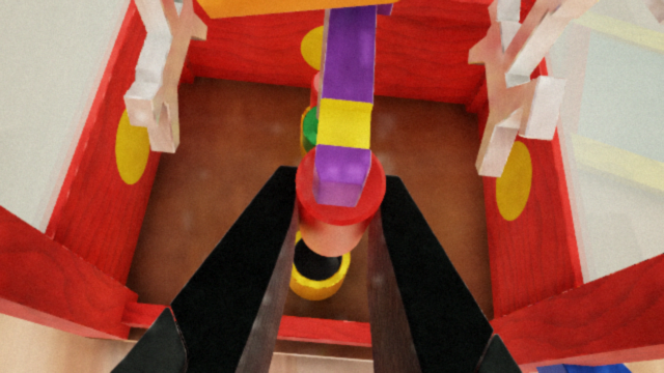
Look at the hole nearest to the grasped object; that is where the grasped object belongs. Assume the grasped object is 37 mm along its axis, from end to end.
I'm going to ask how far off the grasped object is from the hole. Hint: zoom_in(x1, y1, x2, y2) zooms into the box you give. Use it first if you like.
zoom_in(220, 160, 420, 360)
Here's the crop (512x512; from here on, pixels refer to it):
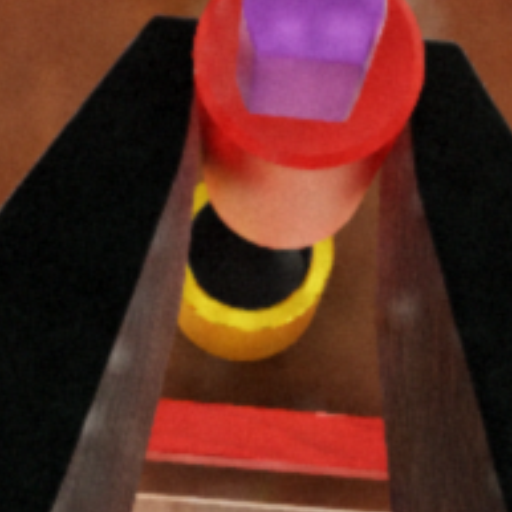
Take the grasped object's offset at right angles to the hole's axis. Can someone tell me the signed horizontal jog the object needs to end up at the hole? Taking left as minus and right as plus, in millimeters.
-2.1 mm
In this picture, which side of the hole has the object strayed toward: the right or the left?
It has strayed toward the right.
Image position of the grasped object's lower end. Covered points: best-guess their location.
(284, 169)
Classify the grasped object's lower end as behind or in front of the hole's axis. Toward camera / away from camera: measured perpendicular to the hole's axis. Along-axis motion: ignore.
In front
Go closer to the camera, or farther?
Farther.
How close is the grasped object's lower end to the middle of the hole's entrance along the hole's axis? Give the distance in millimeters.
38.7 mm
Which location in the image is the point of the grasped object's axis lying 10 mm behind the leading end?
(290, 141)
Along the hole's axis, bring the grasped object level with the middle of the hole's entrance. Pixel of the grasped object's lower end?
(261, 283)
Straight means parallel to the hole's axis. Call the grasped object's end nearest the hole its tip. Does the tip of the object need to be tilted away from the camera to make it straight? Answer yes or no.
no
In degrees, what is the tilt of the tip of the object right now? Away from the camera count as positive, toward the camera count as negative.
+8°
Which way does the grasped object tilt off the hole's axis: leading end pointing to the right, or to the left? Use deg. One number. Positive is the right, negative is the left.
0
